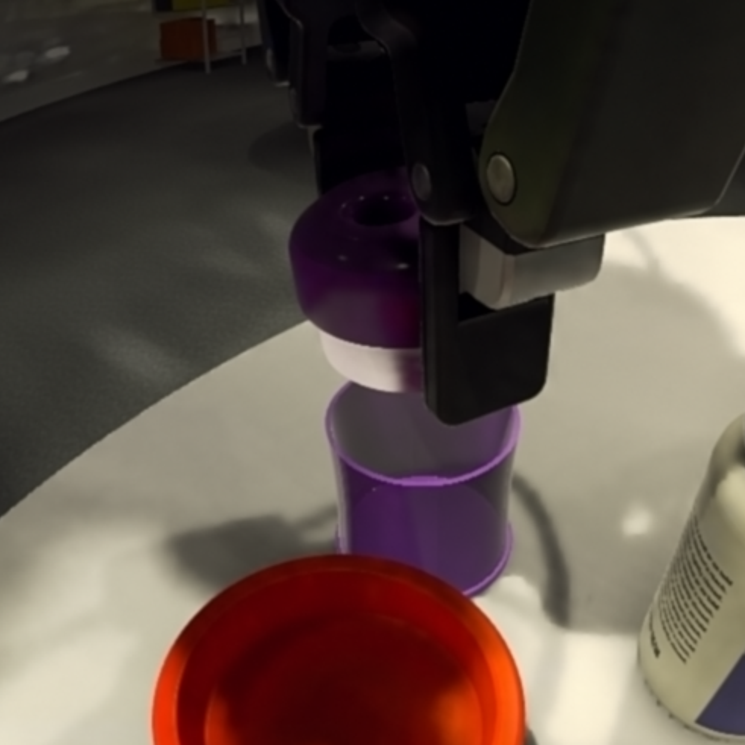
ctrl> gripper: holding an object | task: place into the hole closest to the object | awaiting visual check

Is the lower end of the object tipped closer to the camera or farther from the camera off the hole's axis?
Farther
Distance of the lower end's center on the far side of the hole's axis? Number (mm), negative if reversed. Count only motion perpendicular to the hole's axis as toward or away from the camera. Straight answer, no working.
-0.4
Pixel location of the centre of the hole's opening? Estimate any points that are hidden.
[422, 415]
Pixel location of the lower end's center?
[420, 328]
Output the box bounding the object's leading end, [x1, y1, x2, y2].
[322, 278, 520, 392]
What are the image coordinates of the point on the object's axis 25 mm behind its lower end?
[411, 215]
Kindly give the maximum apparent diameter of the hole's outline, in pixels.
184 px
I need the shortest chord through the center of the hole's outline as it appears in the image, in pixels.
119 px
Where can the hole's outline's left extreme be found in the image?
[330, 416]
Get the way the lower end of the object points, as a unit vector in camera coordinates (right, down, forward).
[0.02, 0.77, 0.64]
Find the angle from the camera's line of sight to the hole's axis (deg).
50 degrees
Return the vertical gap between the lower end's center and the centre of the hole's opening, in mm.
23.1 mm
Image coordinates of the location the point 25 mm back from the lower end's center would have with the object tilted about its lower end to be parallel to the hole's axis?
[421, 212]
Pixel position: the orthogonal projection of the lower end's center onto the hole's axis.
[422, 327]
